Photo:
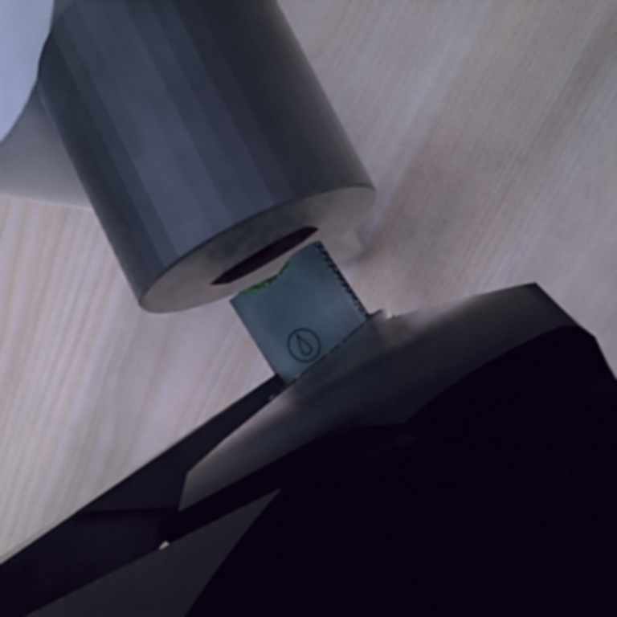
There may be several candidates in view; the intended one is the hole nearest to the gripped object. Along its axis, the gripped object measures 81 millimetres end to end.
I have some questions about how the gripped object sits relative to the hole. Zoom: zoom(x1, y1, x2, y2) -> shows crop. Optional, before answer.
zoom(160, 170, 360, 370)
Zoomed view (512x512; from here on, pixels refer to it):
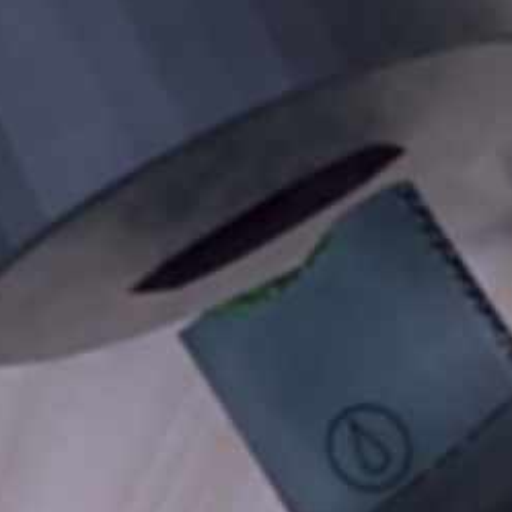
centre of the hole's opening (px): (267, 222)
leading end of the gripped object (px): (294, 258)
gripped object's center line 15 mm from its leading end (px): (387, 403)
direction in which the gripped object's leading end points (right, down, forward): [-0.54, -0.84, 0.01]
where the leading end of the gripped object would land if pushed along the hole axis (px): (275, 221)
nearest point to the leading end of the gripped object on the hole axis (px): (285, 259)

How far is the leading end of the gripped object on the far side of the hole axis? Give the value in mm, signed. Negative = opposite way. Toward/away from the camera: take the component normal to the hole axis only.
1.1

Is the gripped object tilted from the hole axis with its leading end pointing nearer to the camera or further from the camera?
nearer

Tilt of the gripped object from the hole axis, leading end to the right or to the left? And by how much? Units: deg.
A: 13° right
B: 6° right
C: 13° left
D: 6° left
D
